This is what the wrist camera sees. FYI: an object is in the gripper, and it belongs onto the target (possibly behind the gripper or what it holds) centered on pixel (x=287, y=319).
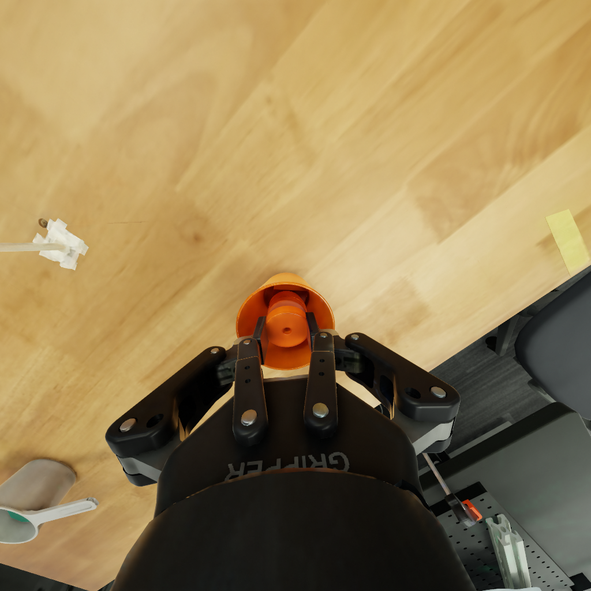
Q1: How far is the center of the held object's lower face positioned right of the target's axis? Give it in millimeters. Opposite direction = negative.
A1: -0.1
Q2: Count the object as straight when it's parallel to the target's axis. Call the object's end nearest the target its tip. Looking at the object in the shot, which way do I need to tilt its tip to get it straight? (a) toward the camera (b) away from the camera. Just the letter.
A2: b
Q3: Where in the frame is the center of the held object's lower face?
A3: (287, 323)
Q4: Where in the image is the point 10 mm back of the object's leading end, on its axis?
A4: (287, 331)
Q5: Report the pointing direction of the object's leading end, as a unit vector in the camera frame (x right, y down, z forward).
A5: [-0.06, -0.52, 0.85]
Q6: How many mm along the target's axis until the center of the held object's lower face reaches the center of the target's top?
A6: 7.4 mm
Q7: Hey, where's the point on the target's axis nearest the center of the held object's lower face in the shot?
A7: (287, 323)
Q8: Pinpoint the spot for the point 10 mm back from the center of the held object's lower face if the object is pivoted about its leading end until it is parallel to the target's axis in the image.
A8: (287, 328)
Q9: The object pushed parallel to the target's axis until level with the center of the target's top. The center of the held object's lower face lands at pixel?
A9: (287, 319)
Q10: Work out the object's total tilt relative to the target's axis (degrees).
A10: 12
